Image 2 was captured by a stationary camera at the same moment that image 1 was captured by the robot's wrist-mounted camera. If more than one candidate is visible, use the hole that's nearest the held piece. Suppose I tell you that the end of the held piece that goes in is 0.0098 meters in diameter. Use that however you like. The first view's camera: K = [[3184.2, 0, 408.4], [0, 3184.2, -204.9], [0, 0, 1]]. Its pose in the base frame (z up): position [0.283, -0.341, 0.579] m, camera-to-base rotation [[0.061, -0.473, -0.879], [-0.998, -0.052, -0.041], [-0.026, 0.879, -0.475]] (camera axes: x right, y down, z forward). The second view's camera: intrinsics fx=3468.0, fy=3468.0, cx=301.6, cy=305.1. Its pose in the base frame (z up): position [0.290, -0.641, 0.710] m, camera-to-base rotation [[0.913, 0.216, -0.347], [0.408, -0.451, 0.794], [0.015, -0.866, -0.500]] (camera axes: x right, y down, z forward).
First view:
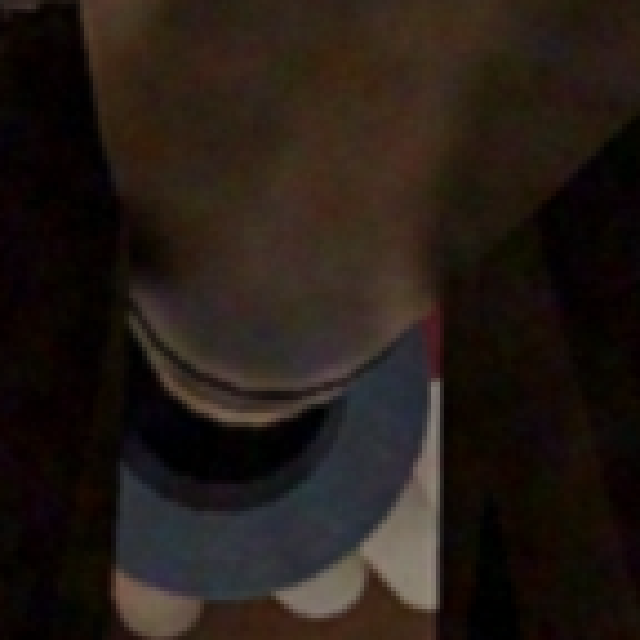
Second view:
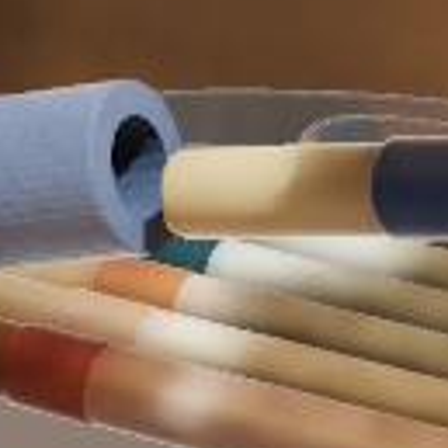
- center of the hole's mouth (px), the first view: [223, 386]
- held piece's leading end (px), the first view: [249, 315]
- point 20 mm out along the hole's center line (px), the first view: [219, 401]
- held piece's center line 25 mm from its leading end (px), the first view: [265, 267]
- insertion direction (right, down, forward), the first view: [-0.05, 0.15, 0.99]
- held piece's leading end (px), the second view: [179, 193]
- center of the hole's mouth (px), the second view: [140, 166]
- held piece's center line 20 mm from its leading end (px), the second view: [341, 190]
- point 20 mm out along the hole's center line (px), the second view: [298, 146]
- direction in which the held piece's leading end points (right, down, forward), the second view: [-0.88, 0.00, 0.48]
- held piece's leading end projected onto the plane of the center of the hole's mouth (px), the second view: [145, 197]
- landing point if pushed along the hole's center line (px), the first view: [249, 314]

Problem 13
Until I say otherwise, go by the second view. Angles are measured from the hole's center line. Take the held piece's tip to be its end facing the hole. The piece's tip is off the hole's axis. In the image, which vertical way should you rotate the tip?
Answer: Down

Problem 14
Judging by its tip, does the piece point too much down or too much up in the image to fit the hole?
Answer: up

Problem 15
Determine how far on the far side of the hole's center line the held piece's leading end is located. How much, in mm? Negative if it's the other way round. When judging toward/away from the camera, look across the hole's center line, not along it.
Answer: 0

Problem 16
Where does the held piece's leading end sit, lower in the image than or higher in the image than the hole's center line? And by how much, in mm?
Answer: 3 mm lower

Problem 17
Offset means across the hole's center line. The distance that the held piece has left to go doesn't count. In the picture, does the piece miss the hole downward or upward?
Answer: It misses downward in the picture.

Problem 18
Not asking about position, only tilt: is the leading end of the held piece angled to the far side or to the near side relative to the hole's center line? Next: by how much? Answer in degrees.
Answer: 0.5 degrees to the near side
